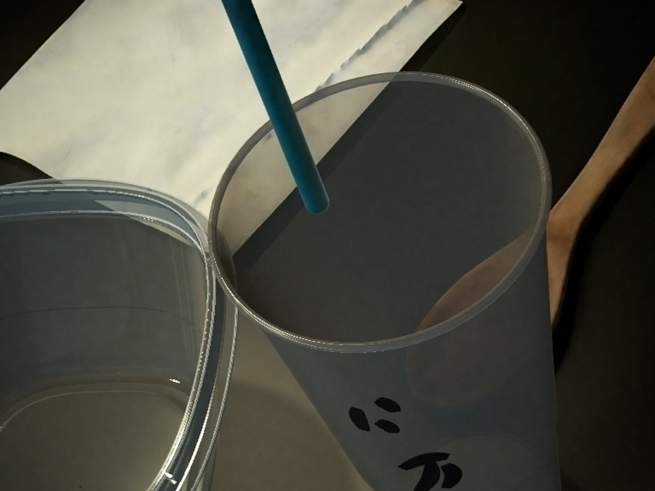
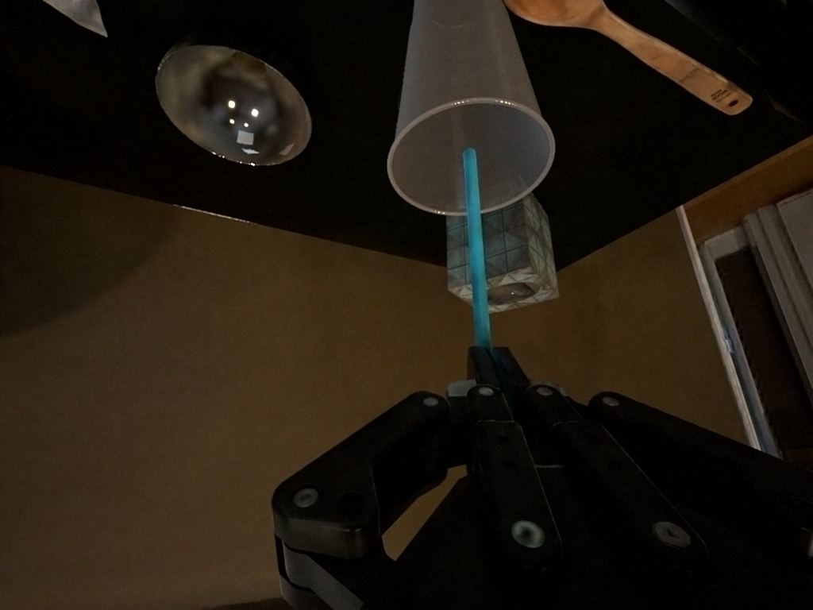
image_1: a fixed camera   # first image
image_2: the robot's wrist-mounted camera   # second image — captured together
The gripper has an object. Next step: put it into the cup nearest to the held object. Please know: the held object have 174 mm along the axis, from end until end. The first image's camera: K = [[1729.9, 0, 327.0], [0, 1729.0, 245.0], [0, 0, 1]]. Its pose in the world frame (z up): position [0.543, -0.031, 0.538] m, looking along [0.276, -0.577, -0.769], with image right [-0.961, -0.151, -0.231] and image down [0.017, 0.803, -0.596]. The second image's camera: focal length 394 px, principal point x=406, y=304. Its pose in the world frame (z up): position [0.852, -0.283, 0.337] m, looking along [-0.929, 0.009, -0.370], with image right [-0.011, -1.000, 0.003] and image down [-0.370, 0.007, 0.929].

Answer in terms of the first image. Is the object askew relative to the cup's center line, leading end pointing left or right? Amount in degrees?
0°

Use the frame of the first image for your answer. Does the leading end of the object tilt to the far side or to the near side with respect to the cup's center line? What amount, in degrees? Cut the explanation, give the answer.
0°

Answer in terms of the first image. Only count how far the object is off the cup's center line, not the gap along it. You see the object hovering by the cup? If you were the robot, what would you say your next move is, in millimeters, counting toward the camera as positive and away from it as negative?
+4.5 mm

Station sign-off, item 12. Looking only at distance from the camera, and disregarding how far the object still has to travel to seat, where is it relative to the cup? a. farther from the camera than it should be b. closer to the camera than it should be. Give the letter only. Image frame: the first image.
a
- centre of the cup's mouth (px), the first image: x=375, y=201
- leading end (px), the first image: x=318, y=205
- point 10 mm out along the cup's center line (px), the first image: x=367, y=179
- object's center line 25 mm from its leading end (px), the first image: x=295, y=148
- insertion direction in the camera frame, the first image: [0.23, 0.60, 0.77]
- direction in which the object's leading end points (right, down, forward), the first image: [0.24, 0.59, 0.77]
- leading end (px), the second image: x=469, y=151
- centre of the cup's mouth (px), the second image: x=468, y=169
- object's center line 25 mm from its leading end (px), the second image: x=471, y=188
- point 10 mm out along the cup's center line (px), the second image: x=469, y=182
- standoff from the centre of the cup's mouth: 1.4 mm
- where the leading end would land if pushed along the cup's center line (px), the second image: x=469, y=149
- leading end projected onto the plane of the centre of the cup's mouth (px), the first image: x=319, y=208

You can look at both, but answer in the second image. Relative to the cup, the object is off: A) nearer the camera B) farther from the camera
A

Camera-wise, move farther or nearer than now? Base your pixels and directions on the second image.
Farther
